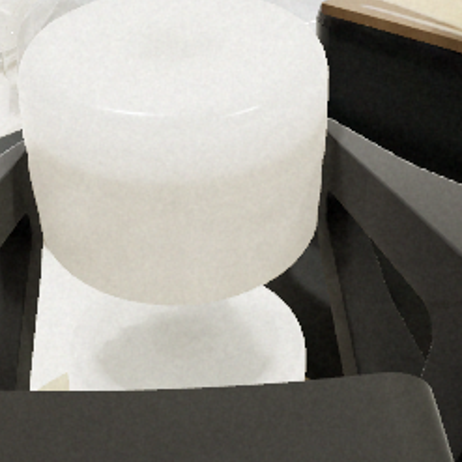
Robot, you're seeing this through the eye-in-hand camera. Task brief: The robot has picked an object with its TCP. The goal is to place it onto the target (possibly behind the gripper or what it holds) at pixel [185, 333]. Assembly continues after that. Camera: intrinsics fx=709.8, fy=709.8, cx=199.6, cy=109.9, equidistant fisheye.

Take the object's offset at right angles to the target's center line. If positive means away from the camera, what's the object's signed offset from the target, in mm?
+2.6 mm

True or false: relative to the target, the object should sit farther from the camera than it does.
False

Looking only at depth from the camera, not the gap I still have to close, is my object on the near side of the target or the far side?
It's on the far side.

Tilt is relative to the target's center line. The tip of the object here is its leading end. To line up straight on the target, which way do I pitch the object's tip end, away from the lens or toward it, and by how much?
Toward the lens, 7°

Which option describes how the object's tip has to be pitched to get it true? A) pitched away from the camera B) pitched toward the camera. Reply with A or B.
B

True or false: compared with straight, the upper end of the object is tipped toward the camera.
True
